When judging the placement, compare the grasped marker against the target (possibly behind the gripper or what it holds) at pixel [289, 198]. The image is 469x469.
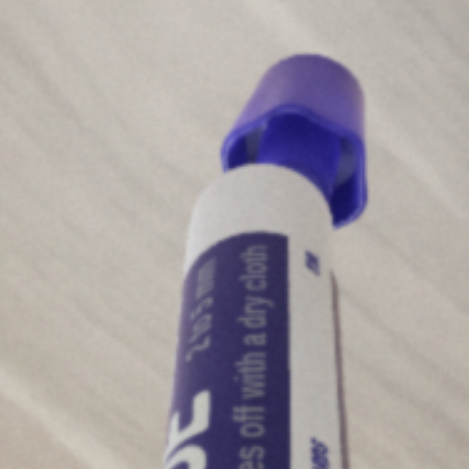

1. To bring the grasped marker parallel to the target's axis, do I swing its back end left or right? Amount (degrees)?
left, 5.8°
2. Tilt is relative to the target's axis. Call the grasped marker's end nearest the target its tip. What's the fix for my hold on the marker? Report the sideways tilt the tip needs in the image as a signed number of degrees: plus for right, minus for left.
5.8°
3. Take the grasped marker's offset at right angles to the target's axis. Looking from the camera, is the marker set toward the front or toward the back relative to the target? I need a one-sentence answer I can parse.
It is set toward the back.
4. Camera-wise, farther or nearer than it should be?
Farther
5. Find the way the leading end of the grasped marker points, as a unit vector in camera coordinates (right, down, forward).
[-0.02, -0.51, 0.86]
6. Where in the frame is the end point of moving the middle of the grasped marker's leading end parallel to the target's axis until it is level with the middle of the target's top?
x=268, y=199
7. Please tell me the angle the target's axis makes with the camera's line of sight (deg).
27.4°
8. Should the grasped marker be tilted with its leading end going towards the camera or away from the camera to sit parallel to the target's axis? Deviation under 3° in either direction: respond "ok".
ok
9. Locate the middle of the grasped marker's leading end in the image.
x=261, y=227
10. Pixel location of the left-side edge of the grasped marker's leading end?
x=191, y=214
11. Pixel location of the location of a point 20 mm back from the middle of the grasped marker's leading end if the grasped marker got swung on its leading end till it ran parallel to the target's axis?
x=241, y=312
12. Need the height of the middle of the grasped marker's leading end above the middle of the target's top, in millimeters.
7.4 mm
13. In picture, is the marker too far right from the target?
No
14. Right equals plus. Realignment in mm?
2.5 mm
